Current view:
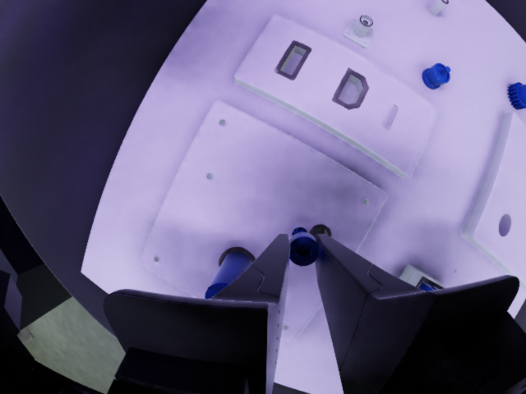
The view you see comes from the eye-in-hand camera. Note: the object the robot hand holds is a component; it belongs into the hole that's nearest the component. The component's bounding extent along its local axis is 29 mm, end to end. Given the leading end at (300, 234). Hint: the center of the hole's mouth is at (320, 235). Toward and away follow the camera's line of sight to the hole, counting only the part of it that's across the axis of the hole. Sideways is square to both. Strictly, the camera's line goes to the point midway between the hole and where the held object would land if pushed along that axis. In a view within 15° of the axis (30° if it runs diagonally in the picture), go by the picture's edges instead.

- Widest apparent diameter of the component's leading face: 16 px
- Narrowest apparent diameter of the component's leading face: 15 px
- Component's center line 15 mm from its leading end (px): (301, 242)
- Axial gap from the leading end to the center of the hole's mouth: 8.1 mm
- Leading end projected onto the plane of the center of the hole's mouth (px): (298, 230)

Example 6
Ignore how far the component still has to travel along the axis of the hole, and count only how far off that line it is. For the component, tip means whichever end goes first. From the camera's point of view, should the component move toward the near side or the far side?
Toward the far side.

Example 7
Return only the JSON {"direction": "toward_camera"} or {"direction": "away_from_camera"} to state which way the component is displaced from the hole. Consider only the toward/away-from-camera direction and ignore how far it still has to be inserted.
{"direction": "toward_camera"}

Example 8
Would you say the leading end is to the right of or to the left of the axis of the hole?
Left

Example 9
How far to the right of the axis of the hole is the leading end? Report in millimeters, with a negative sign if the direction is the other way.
-9.1

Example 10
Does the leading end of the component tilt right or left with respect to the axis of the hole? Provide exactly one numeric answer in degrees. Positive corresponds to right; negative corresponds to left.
3

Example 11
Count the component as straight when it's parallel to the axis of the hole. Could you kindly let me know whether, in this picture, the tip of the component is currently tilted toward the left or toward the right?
The tip is tilted toward the right.
